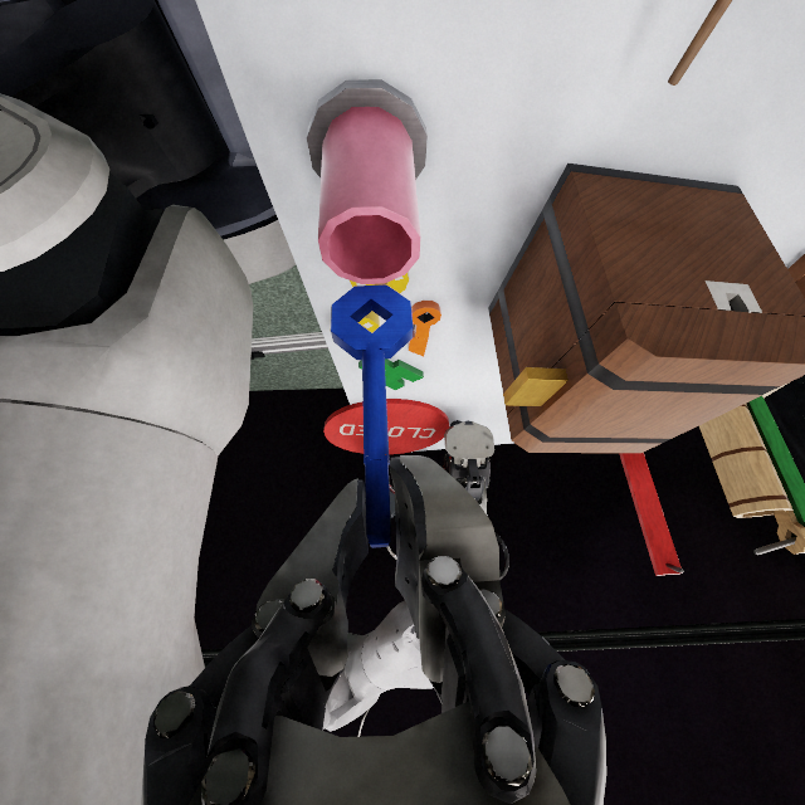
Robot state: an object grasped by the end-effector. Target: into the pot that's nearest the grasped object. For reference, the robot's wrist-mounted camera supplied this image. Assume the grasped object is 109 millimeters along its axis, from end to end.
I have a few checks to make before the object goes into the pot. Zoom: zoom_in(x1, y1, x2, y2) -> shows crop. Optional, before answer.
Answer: zoom_in(180, 210, 550, 580)
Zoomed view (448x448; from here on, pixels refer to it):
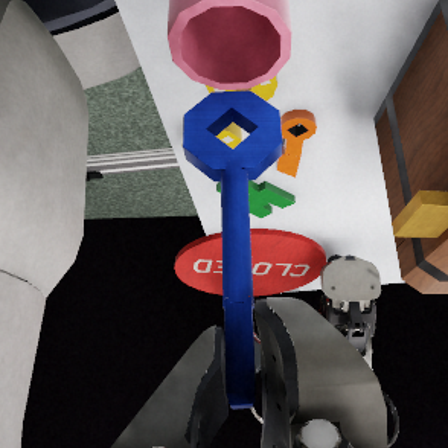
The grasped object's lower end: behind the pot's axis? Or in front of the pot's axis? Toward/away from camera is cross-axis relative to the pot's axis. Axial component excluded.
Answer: Behind
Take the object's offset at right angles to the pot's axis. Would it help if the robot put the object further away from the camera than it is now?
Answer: No
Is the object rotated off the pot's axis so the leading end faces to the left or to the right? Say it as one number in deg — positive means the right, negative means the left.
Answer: 0
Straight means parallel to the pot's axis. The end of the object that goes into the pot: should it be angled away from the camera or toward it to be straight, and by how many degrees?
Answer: Toward the camera, 2°
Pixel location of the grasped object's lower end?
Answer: (231, 98)
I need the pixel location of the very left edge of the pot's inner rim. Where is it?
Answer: (178, 48)
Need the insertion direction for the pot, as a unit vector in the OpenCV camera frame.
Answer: [-0.05, -0.90, 0.43]
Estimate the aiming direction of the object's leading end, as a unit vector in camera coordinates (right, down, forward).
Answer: [-0.06, -0.88, 0.46]
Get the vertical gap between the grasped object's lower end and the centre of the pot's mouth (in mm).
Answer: 21 mm
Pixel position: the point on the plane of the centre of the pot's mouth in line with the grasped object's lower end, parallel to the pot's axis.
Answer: (230, 56)
